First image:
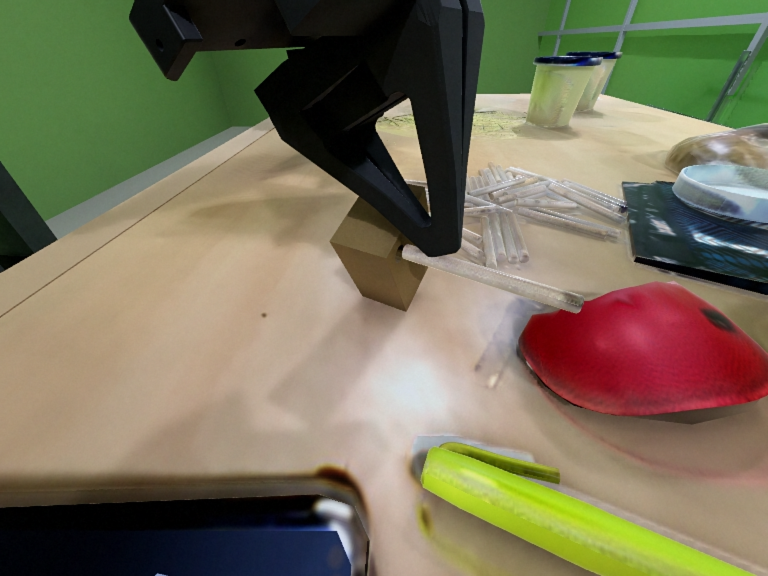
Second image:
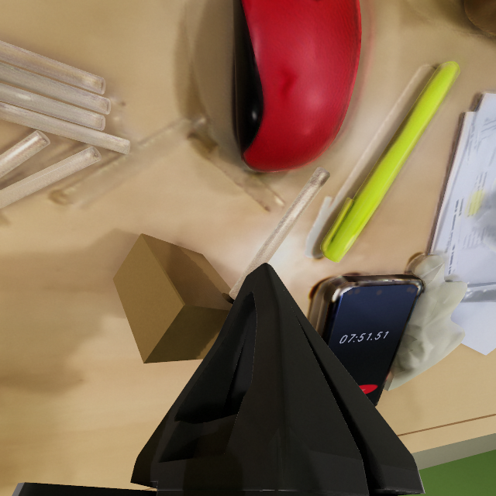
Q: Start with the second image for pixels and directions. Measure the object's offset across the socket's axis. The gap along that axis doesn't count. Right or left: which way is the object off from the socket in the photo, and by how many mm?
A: Right, 1.7 mm
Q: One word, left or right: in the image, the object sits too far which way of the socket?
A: right
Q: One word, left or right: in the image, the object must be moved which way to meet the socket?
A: left
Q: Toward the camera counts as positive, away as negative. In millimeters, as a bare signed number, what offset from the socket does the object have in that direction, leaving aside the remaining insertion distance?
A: 2.0
